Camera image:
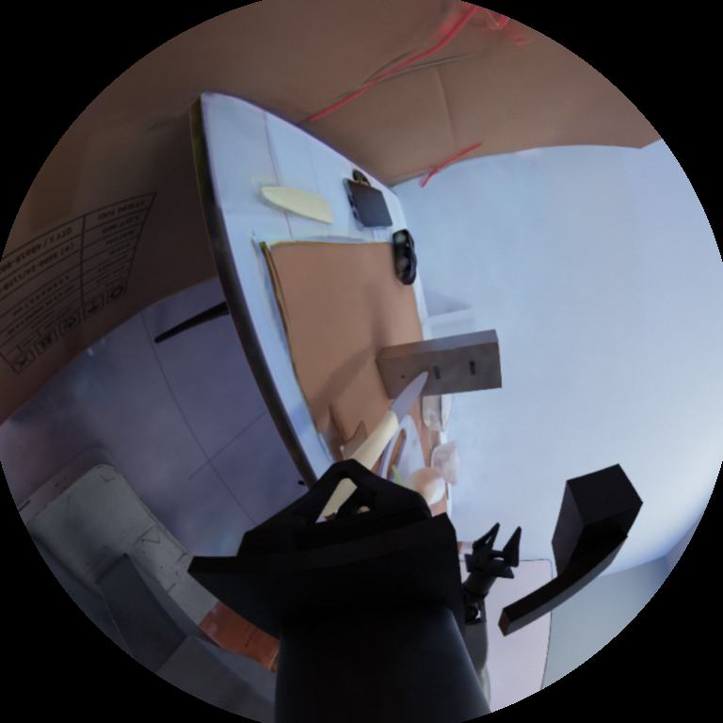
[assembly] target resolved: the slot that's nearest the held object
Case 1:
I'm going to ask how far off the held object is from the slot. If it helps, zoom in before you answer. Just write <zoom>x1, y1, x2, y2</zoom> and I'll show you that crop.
<zoom>360, 320, 460, 420</zoom>
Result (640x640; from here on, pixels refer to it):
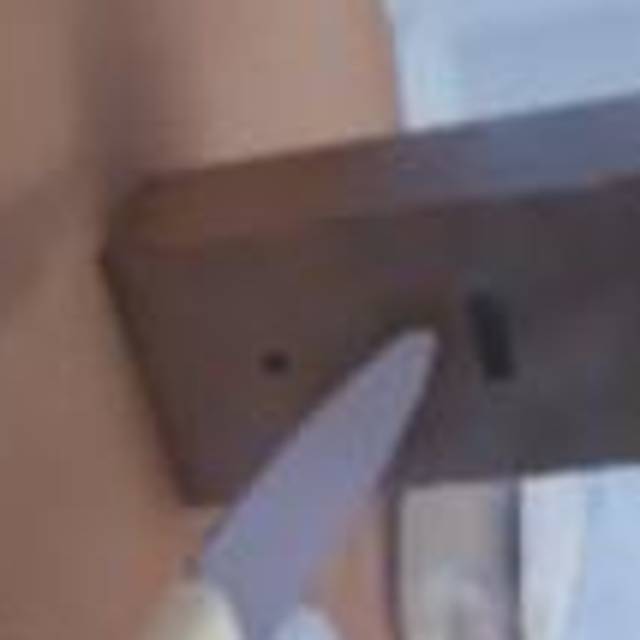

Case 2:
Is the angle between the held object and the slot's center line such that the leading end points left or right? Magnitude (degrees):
10 degrees right

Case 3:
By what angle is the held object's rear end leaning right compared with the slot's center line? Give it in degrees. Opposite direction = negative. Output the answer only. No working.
-10

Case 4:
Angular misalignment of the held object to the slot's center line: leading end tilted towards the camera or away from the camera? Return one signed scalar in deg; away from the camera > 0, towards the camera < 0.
7

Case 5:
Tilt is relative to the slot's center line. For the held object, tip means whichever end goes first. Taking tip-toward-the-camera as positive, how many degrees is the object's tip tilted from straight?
-7 degrees
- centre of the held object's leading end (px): [432, 335]
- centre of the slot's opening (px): [490, 337]
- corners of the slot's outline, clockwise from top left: [465, 295], [495, 291], [515, 377], [485, 381]
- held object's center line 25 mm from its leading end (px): [391, 393]
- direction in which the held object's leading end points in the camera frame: [0.49, -0.34, 0.80]
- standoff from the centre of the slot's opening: 8.4 mm
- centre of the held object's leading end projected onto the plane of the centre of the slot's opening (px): [438, 310]
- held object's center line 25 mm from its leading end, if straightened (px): [413, 416]
